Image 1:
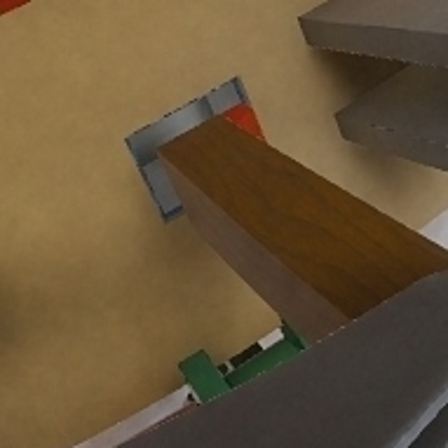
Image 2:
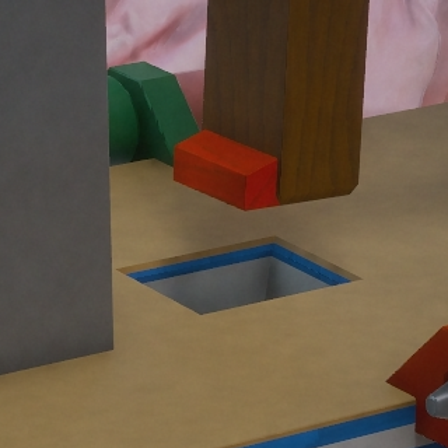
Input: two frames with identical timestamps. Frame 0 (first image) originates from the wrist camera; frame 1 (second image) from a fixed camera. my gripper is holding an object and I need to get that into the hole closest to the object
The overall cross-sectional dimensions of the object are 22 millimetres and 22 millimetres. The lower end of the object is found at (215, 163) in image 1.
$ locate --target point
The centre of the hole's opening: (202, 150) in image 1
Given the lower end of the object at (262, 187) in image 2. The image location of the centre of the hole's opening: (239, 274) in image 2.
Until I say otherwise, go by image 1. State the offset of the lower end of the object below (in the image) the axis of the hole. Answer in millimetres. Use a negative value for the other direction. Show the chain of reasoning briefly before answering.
Leading end at (215, 163), hole at (202, 150)
Gap along the axis ≈ 15.0 mm
Pushed straight in, it lands at (189, 147)
Its miss has a component of 4.2 px up in the image
Scale that way ≈ 4.02 px/mm
Offset = 4.2 / 4.02 = 1.0 mm
Final answer: -1.0
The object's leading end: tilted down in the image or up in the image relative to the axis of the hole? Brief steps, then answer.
Leading end at (215, 163)
50 mm back along its center line: (330, 249)
If it were straight, that would be at (339, 236)
The difference has a component of 12.3 px down in the image
At about 5.55 px/mm, that's 12.3 / 5.55 = 2.2 mm
Its back end leans asin(2.2 / 50) = 3° that way, so its leading end points up in the image
Final answer: Up
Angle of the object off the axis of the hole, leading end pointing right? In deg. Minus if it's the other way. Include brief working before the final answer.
Leading end at (215, 163)
50 mm back along its center line: (330, 249)
If it were straight, that would be at (339, 236)
The difference has a component of 8.1 px left
At about 5.24 px/mm, that's 8.1 / 5.24 = 1.5 mm
Its back end leans asin(1.5 / 50) = 2° that way, so its leading end points right
Final answer: 2
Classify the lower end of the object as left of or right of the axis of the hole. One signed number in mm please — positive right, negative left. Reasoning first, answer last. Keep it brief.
Leading end at (215, 163), hole at (202, 150)
Gap along the axis ≈ 15.0 mm
Pushed straight in, it lands at (189, 147)
Its miss has a component of 12.8 px left
Scale that way ≈ 3.9 px/mm
Offset = 12.8 / 3.9 = 3.3 mm
Final answer: -3.3
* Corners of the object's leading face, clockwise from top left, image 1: (153, 146), (239, 98), (273, 177), (191, 225)
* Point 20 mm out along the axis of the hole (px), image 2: (242, 157)
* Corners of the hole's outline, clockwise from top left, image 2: (117, 269), (274, 236), (361, 279), (201, 314)
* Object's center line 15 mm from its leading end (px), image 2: (267, 97)
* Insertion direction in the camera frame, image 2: [-0.01, 0.93, 0.36]
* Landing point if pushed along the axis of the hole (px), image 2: (260, 275)
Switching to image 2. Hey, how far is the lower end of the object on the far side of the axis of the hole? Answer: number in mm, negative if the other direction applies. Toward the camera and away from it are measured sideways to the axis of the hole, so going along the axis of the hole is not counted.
-0.4
